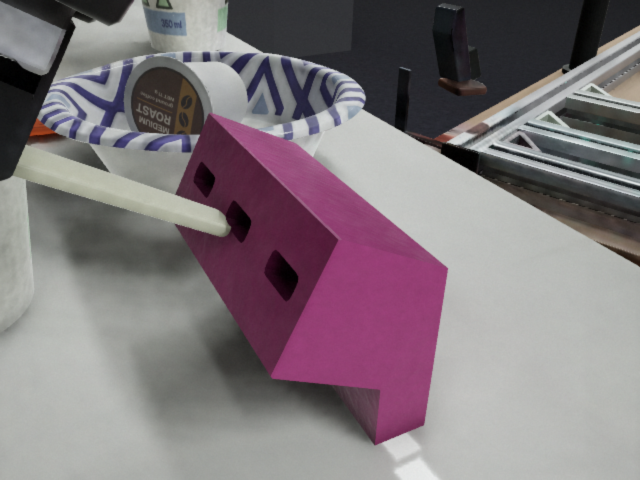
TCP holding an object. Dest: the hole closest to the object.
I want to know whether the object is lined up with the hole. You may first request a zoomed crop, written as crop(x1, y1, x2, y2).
crop(110, 130, 300, 320)
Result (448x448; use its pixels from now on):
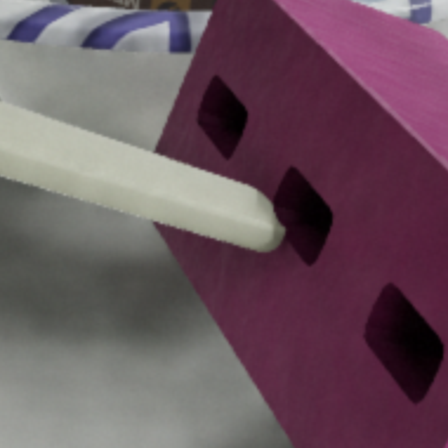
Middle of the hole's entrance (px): (300,214)
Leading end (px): (274,224)
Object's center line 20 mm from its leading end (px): (113,173)
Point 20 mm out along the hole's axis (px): (137,172)
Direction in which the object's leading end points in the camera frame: [0.79, 0.26, 0.55]
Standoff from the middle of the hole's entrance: 0.3 mm
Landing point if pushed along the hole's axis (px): (276,225)
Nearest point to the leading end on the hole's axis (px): (298,214)
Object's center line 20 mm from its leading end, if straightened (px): (112,183)
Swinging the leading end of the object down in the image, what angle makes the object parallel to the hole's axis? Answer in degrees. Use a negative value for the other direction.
-3
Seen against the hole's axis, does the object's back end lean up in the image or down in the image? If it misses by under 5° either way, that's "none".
none
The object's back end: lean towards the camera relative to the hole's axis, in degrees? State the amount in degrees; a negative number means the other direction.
-2
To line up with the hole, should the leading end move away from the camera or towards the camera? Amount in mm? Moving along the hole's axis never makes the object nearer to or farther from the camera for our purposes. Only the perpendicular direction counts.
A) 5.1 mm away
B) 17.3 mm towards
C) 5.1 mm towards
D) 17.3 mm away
C
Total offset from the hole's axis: 5.4 mm
